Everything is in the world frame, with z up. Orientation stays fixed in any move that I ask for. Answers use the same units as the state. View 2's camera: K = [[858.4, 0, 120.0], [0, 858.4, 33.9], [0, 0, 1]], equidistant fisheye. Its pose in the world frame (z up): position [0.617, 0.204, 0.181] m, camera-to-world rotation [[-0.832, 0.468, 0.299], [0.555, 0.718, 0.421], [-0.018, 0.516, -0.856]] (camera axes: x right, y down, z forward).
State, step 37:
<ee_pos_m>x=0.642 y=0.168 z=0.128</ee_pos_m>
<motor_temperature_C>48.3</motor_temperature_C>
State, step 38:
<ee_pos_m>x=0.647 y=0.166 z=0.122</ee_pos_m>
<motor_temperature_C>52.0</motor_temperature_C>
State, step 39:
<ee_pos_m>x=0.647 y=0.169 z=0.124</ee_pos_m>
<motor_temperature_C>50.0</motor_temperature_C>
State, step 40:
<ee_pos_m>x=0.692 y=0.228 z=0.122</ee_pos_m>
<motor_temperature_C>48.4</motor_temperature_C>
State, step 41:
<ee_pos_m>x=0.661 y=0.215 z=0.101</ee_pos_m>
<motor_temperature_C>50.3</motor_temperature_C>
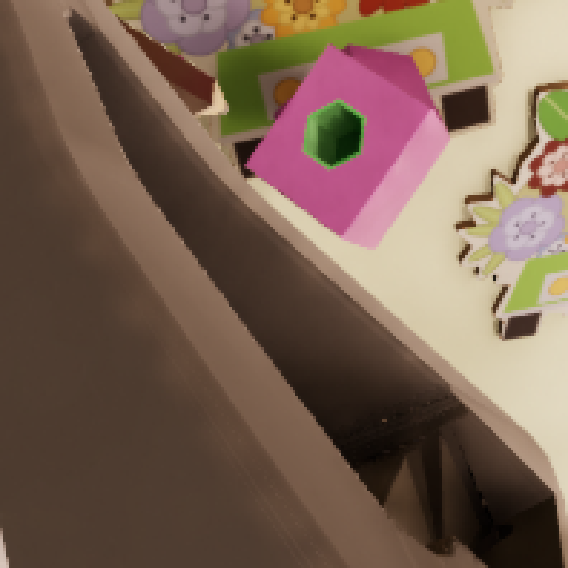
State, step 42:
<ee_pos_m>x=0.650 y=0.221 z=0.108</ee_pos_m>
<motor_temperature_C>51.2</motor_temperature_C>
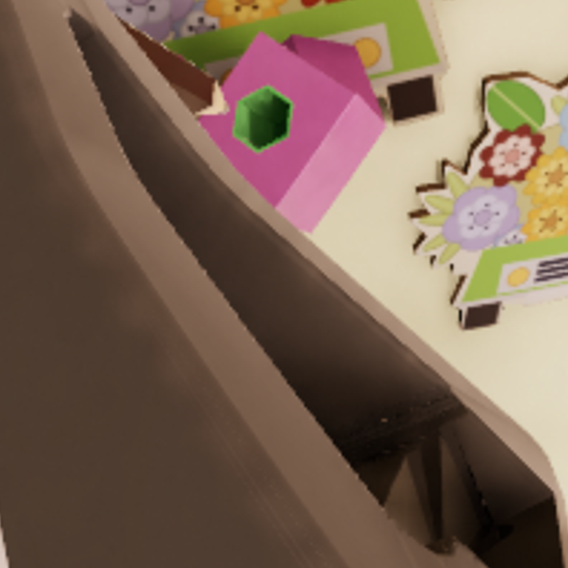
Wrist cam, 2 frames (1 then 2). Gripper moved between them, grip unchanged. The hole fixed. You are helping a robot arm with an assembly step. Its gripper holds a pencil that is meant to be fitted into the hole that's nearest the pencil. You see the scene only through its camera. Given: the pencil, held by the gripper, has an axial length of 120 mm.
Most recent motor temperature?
51.2 C
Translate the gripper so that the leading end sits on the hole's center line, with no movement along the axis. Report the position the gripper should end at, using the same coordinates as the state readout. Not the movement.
x=0.651 y=0.218 z=0.104
